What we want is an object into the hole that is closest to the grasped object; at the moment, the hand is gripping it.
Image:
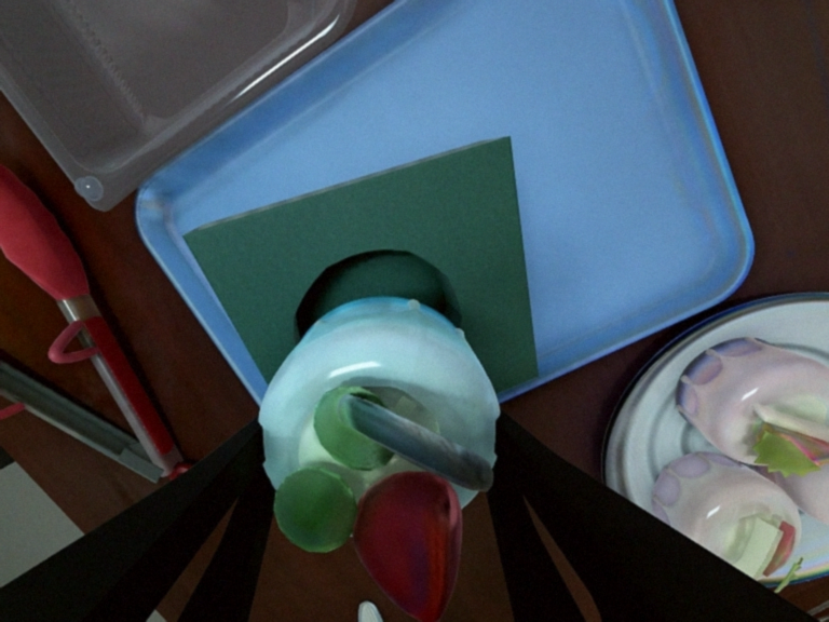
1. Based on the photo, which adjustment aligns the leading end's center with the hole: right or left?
Right
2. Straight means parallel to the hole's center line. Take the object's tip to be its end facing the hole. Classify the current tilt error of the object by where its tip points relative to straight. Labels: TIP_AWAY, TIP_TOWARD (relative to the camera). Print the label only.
TIP_AWAY
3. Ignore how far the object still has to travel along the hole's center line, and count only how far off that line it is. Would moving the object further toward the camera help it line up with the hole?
Yes
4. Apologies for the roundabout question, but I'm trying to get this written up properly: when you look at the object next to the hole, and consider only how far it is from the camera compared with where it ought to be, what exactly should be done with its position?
Move it closer to the camera
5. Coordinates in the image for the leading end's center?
[384, 385]
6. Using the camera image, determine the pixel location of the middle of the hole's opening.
[382, 333]
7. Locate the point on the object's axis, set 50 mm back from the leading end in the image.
[379, 501]
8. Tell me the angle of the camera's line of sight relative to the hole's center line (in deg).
28 deg
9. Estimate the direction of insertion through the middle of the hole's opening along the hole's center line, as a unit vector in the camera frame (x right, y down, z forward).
[-0.27, -0.37, 0.89]
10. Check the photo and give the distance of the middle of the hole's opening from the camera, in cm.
14.0 cm
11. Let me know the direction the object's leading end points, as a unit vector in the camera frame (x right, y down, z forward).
[-0.06, -0.31, 0.95]
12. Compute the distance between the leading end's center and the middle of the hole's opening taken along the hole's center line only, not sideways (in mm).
21.8 mm
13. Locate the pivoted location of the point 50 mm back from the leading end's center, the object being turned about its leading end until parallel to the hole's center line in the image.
[425, 508]
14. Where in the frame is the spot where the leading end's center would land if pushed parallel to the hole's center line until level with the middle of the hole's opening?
[374, 355]
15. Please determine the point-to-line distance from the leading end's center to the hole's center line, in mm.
10.5 mm
